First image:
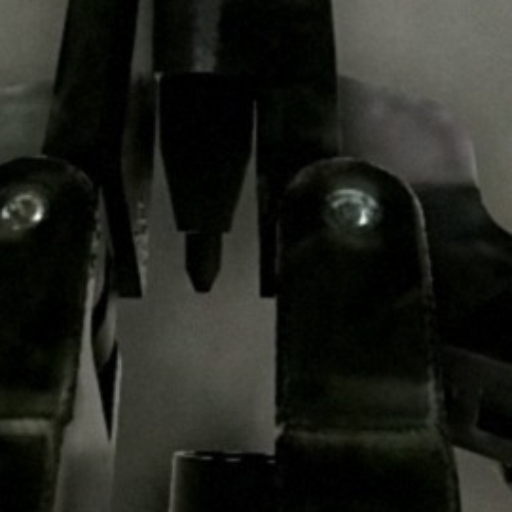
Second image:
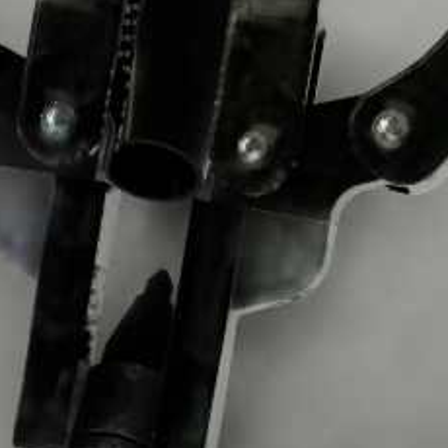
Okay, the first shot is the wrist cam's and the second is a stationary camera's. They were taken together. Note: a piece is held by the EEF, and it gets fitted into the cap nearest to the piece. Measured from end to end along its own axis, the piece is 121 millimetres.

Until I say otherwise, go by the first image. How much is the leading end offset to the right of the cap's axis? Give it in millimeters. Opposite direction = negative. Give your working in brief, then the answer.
Leading end at (202, 294), cap at (247, 456)
Gap along the axis ≈ 16.6 mm
Pushed straight in, it lands at (198, 454)
Its miss has a component of 49.7 px left
Scale that way ≈ 9.44 px/mm
Offset = 49.7 / 9.44 = 5.3 mm
So: -5.3
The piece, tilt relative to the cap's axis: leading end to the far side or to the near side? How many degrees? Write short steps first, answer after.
If it were straight, the piece would be seen about 94° from end-on
It's seen about 86° from end-on
Its tail end leans 94 - 86 = 8° to the near side, so its leading end points to the far side
So: far side, 8°
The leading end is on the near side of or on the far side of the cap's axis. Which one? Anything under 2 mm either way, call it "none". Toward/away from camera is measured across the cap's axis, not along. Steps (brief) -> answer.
The first image: leading end at (202, 294), cap at (247, 456)
The second image: leading end at (163, 271), cap at (150, 170)
Let g be the gap along the axis, d the offset away from the first image's camera, and s the offset to the right in the first image
s ≈ -5.3 mm
In the first image it looks 16.6 mm out along the axis: 1.0 g + 0.05 d = 16.6
In the second image it looks 13.5 mm out along the axis: 0.84 g + 0.54 d + 0.09 s = 13.5
Solving: g = 16.6 mm, d = 0.1 mm
So: none
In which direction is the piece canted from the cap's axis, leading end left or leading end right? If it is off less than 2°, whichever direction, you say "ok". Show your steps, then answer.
Leading end at (202, 294)
30 mm back along its center line: (209, 24)
If it were straight, that would be at (209, 31)
The difference has a component of 0.0 px right
At about 8.71 px/mm, that's 0.0 / 8.71 = 0.0 mm
Its tail end leans asin(0.0 / 30) = 0° that way
So: ok
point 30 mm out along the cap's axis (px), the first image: (252, 174)
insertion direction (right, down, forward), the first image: [-0.04, 0.96, -0.28]
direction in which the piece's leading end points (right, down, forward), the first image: [-0.03, 0.99, -0.15]
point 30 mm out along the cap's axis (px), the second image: (108, 342)
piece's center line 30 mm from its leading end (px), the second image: (120, 431)
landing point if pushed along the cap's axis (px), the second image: (186, 176)
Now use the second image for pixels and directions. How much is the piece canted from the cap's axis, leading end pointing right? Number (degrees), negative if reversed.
1
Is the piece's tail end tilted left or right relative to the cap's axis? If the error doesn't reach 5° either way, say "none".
none
